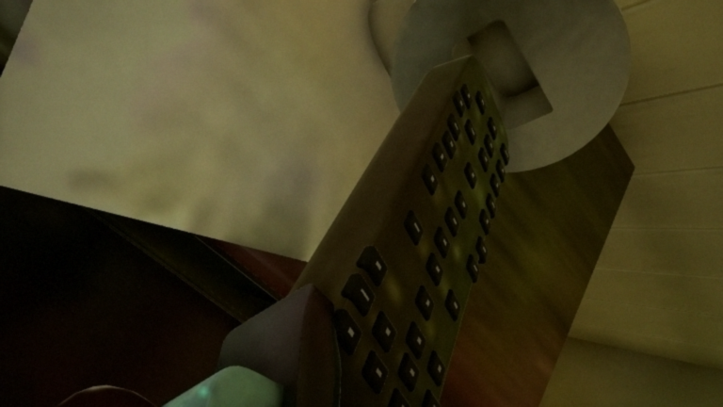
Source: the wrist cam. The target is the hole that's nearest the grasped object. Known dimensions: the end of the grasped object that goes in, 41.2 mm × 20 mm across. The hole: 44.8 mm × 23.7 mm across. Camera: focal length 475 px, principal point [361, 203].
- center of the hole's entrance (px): [500, 79]
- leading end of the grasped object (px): [471, 104]
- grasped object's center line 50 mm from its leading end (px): [436, 187]
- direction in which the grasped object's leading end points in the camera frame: [0.37, -0.63, 0.68]
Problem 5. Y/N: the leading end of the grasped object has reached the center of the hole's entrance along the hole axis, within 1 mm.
no
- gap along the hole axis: 23 mm
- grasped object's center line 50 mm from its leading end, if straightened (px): [452, 185]
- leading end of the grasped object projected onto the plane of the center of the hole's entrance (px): [478, 77]
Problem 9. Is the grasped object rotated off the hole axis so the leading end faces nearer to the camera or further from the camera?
nearer
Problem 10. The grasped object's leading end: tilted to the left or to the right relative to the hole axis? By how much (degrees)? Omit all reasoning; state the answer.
right, 5°
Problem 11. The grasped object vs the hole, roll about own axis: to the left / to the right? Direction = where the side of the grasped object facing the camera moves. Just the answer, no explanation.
right
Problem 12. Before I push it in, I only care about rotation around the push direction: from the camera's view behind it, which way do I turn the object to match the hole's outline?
Counterclockwise
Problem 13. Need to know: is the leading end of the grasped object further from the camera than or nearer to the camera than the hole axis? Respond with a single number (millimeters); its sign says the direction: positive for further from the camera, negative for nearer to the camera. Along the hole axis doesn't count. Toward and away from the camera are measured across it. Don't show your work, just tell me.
0
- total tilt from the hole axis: 6°
